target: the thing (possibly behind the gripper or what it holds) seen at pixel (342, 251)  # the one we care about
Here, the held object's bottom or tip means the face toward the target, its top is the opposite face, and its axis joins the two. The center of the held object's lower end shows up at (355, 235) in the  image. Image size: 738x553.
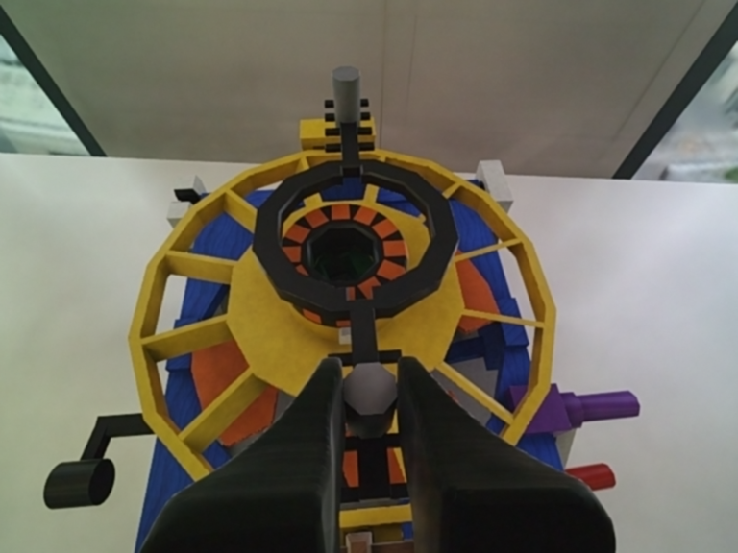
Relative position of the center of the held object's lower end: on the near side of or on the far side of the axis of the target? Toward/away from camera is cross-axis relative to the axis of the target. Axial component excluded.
near side
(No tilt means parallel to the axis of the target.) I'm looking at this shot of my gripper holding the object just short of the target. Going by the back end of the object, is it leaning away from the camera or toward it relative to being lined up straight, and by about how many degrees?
Away from the camera, 4°
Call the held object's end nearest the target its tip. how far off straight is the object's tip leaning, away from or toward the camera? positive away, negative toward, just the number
-4°
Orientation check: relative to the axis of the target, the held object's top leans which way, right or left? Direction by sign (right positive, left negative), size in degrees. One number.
0
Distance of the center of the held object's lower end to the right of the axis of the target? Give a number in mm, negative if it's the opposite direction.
+7
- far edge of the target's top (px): (340, 202)
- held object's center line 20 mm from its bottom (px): (354, 202)
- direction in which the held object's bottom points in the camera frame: [-0.01, 0.58, 0.81]
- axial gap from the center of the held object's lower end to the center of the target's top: 14 mm
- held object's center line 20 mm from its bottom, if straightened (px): (354, 205)
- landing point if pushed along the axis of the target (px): (356, 253)
